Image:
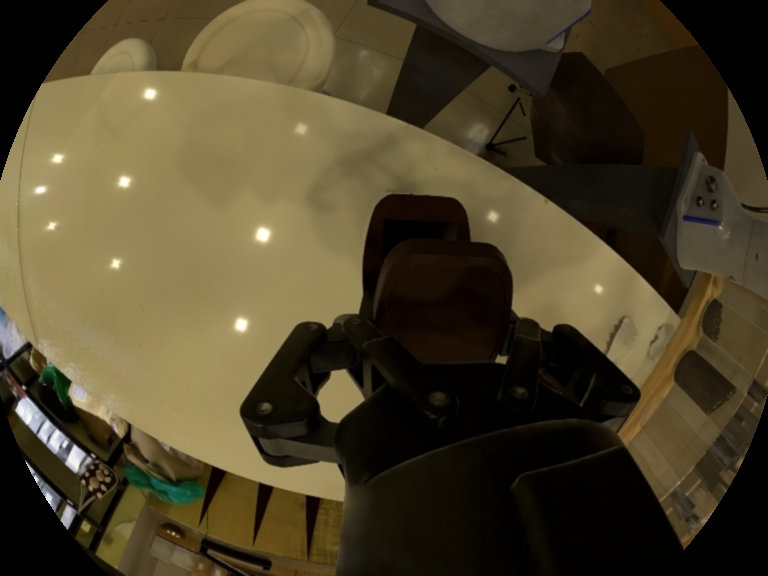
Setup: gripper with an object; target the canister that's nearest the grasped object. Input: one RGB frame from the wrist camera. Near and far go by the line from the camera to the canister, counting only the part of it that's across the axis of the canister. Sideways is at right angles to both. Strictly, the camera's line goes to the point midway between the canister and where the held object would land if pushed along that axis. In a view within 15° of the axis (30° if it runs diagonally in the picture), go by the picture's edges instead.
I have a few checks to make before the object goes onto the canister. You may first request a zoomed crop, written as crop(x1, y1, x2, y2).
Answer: crop(220, 50, 610, 440)
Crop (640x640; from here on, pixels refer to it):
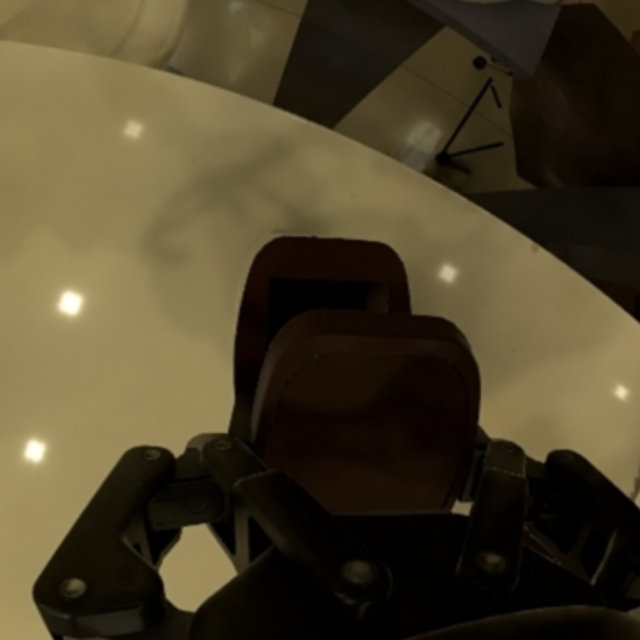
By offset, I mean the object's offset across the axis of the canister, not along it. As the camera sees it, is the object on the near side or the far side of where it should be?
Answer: the far side
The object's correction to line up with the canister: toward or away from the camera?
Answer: Toward
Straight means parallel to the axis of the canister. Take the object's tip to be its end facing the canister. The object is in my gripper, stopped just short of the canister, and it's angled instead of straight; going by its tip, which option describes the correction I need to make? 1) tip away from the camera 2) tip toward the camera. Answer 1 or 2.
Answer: 1
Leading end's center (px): [358, 454]
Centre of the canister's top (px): [325, 368]
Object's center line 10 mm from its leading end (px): [363, 474]
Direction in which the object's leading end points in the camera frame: [0.02, -0.50, 0.87]
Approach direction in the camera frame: [-0.07, -0.35, 0.94]
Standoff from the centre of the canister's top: 25.6 mm
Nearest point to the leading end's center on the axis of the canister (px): [340, 394]
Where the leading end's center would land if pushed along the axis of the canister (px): [341, 422]
